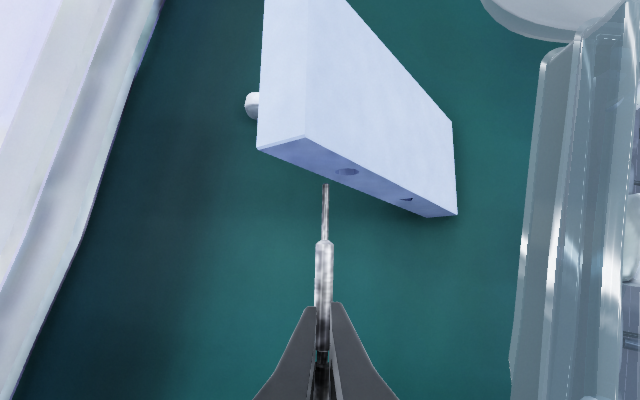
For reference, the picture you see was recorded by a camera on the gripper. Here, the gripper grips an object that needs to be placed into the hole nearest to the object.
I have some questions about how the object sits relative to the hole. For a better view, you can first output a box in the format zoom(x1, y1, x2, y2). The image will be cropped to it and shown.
zoom(250, 160, 380, 290)
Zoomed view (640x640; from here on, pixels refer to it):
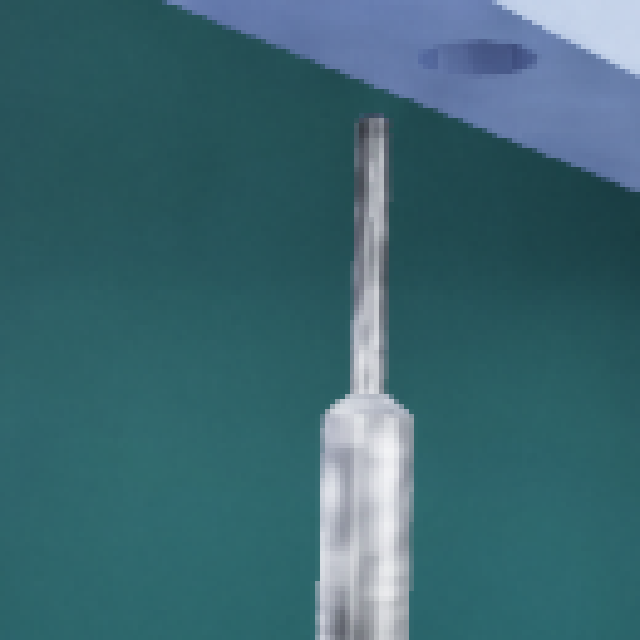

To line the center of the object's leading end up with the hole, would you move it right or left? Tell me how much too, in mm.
right, 7 mm

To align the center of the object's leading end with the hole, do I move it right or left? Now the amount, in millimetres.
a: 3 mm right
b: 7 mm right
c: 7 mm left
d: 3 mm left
b

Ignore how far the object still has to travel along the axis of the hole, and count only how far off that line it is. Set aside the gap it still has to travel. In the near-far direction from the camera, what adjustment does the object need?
Move it nearer the camera.

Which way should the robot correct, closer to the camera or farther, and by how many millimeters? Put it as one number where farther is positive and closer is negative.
-2 mm

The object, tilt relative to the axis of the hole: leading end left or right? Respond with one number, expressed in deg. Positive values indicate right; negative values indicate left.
1

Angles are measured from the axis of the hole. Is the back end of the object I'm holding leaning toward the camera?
No.

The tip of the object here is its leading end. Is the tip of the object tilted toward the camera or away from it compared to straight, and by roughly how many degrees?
Toward the camera, 8°

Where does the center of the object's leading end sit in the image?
[374, 115]

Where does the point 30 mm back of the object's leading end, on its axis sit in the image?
[364, 588]

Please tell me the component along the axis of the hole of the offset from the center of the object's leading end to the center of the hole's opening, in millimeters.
3 mm

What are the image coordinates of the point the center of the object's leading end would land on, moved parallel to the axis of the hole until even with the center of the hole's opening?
[374, 67]
